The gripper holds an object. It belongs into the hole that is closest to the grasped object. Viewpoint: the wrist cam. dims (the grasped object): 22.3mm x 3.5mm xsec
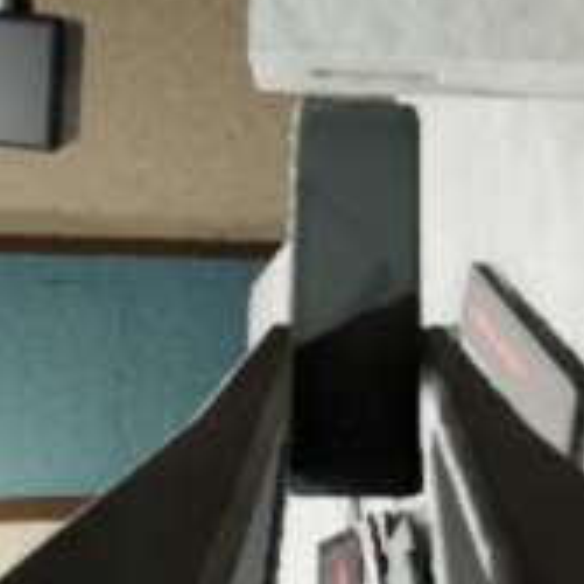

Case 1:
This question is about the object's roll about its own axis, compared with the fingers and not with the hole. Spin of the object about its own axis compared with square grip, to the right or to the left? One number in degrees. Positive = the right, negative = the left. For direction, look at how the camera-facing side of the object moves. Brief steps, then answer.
Across its leading end, its midline runs from (296, 98) to (416, 105)
Square in the fingers, that would run from (296, 101) to (417, 102)
So it's rolled about 6° to the right
So: 6
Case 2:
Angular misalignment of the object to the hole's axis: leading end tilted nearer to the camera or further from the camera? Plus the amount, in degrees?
further, 11°
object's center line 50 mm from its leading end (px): (352, 393)
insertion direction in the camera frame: [0.02, -0.99, 0.11]
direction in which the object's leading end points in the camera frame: [0.02, -0.96, 0.29]
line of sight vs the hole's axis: 76°
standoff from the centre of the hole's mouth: 4.2 mm
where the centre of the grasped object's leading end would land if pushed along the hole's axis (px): (357, 79)
